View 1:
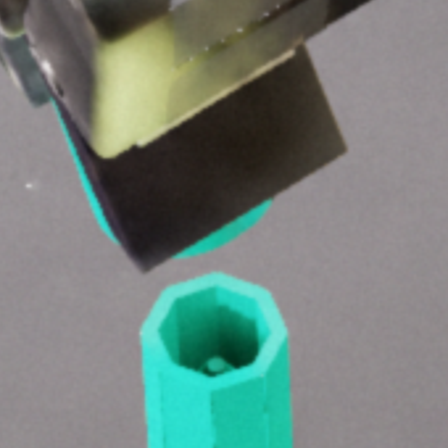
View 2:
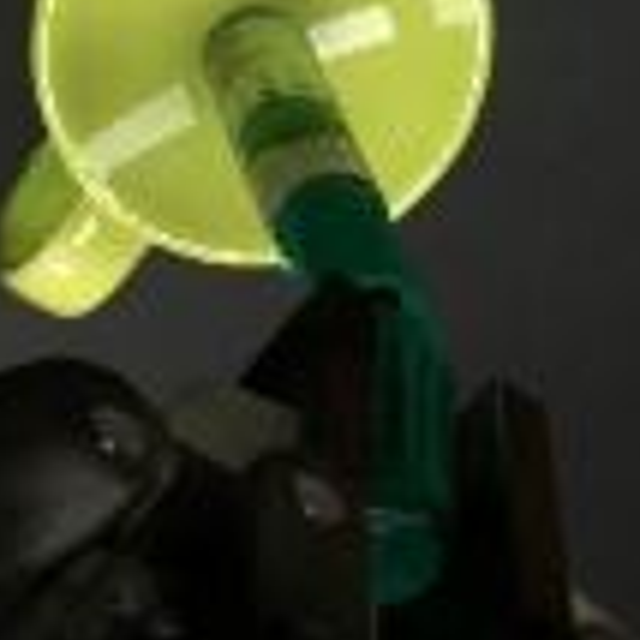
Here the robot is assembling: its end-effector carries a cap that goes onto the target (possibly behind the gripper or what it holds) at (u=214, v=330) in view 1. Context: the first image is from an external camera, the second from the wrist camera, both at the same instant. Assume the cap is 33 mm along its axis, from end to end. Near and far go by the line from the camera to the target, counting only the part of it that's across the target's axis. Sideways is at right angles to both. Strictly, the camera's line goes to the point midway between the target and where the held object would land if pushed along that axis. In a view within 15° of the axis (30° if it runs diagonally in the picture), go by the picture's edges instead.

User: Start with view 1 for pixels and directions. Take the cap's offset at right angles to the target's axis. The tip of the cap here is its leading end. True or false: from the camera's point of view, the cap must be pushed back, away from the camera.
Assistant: False

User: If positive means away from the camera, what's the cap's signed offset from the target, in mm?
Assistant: +3.6 mm
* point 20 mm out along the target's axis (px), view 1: (206, 196)
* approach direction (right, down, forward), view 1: [0.05, 0.63, 0.78]
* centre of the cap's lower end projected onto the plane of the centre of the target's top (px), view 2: (347, 306)
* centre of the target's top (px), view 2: (373, 321)
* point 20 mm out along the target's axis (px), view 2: (407, 396)
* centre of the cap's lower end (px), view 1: (187, 181)
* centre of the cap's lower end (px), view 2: (374, 370)
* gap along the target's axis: 17.6 mm
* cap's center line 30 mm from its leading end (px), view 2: (375, 536)
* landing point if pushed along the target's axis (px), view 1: (194, 299)

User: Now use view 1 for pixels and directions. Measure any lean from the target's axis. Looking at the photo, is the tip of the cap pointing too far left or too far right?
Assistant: It's pointing too far right.

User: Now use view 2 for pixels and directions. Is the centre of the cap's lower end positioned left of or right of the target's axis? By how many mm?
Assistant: left, 2.2 mm

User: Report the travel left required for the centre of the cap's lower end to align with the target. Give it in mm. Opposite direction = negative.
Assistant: -2.2
